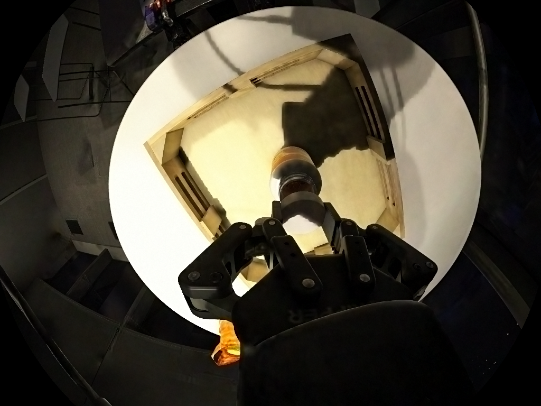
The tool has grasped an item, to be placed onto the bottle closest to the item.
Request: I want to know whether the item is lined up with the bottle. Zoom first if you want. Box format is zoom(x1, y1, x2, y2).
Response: zoom(240, 150, 340, 250)
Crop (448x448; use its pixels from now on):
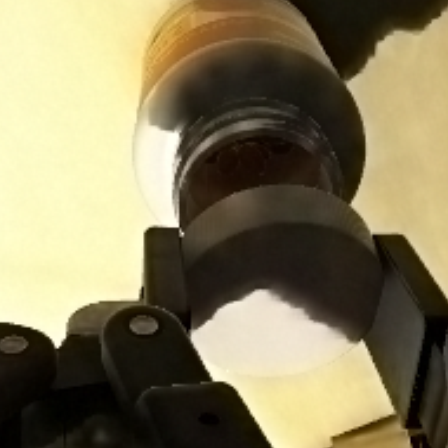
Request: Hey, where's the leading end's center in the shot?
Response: (273, 268)
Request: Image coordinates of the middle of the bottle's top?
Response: (260, 206)
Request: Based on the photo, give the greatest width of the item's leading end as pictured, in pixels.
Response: 205 px
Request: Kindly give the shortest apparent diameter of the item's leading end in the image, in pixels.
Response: 154 px
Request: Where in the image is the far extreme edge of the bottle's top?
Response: (274, 276)
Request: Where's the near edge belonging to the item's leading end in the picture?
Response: (257, 186)
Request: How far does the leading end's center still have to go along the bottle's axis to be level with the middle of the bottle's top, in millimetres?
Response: 17.3 mm
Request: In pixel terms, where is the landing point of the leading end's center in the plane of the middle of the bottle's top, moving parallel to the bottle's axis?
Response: (265, 227)
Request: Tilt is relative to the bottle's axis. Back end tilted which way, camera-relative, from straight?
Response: Away from the camera.
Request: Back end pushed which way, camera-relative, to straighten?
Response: Toward the camera.
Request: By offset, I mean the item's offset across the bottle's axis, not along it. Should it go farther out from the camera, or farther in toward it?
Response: Farther in toward the camera, 5.3 mm.
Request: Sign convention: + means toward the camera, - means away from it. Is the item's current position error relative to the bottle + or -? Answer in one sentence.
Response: The error is -.
